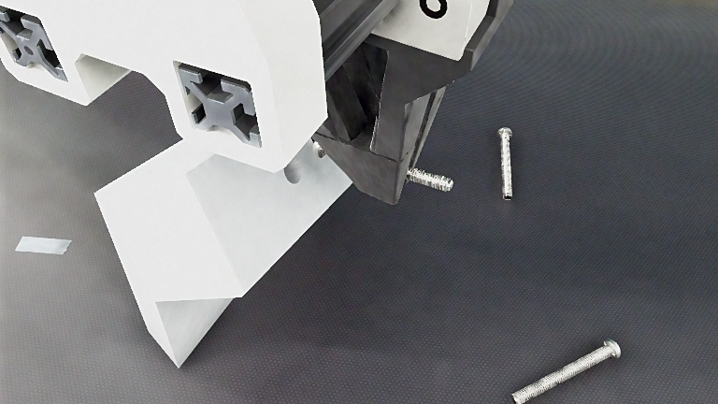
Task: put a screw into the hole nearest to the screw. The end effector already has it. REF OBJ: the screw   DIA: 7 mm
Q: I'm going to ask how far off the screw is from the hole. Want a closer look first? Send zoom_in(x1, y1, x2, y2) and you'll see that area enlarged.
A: zoom_in(250, 70, 370, 190)
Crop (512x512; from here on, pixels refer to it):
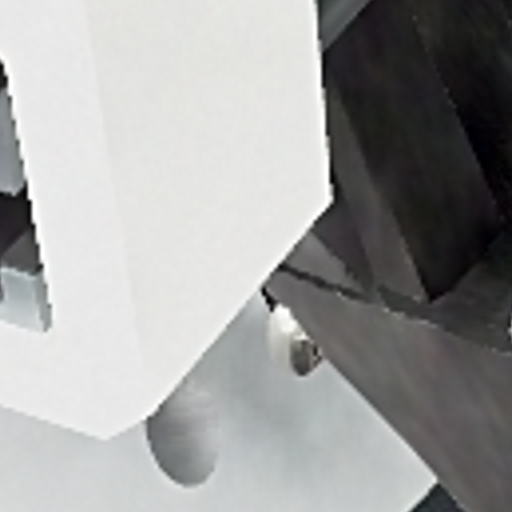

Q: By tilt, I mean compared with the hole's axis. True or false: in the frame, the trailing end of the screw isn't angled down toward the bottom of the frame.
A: False

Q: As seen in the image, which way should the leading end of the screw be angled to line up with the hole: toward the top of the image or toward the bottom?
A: bottom

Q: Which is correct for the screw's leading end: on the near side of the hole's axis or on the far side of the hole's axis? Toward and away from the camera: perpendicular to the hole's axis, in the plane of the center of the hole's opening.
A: far side

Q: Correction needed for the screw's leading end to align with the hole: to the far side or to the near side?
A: near side
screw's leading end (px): (281, 318)
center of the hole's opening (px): (183, 427)
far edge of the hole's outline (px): (218, 418)
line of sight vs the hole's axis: 52°
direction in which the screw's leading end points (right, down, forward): [-0.90, -0.30, 0.32]
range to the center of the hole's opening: 17.9 cm
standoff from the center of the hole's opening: 5.3 mm
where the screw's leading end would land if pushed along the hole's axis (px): (221, 330)
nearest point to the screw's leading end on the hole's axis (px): (243, 415)
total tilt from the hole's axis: 27°
